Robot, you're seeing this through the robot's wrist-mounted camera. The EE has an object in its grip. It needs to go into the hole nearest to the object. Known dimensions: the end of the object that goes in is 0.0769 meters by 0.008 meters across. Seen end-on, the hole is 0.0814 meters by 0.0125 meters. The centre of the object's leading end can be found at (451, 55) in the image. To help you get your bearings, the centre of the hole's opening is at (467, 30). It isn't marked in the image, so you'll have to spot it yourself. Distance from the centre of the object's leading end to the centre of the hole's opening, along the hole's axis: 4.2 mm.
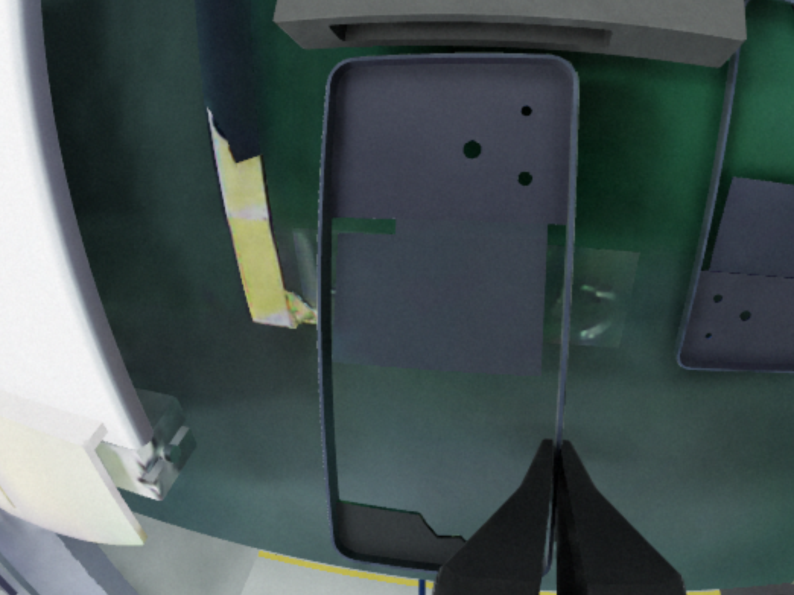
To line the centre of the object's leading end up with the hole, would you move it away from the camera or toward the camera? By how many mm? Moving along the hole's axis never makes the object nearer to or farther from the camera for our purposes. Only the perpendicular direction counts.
10.1 mm toward

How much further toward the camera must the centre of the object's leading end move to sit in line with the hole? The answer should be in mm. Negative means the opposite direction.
+10.1

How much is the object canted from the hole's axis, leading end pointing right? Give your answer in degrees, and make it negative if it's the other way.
-1.8

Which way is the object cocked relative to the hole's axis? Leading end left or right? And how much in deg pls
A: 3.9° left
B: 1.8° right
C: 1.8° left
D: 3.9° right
C

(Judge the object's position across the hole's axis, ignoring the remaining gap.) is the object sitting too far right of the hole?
no

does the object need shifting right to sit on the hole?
yes

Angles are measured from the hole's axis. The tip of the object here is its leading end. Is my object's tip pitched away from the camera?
No.

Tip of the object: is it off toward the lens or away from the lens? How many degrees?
Toward the lens, 2.3°
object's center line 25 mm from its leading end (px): (446, 135)
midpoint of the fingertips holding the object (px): (555, 452)
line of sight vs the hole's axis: 65.4°
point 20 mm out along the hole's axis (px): (461, 95)
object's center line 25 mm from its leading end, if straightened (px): (443, 134)
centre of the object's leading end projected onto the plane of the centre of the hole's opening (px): (452, 43)
